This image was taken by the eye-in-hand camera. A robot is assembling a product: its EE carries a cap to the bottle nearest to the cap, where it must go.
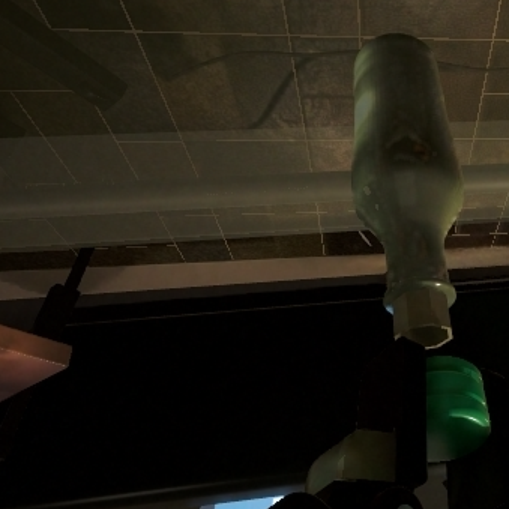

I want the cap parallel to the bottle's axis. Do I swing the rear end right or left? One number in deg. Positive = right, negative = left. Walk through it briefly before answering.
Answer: Leading end at (437, 383)
10 mm back along its center line: (440, 415)
If it were straight, that would be at (441, 419)
The difference has a component of 0.5 px left
At about 3.67 px/mm, that's 0.5 / 3.67 = 0.1 mm
Its rear end leans asin(0.1 / 10) = 1° that way, so its leading end points right
=> 1
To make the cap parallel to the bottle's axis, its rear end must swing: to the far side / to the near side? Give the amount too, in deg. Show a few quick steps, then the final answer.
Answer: If it were straight, the cap would be seen about 71° from end-on
It's seen about 57° from end-on
Its rear end leans 71 - 57 = 14° to the near side, so its leading end points to the far side
=> Far side, 14 degrees
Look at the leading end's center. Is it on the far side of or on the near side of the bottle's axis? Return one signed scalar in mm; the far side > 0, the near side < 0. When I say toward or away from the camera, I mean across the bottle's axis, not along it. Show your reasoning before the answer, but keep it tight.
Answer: Leading end at (437, 383), bottle at (423, 337)
Gap along the axis ≈ 21.4 mm
Pushed straight on, it lands at (429, 316)
Its miss has a component of 20.5 px to the near side
Scale that way ≈ 1.36 px/mm
Offset = 20.5 / 1.36 = 15.1 mm
=> -15.1
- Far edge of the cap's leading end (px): (439, 407)
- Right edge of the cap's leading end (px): (481, 377)
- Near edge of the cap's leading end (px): (434, 355)
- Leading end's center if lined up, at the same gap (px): (430, 401)
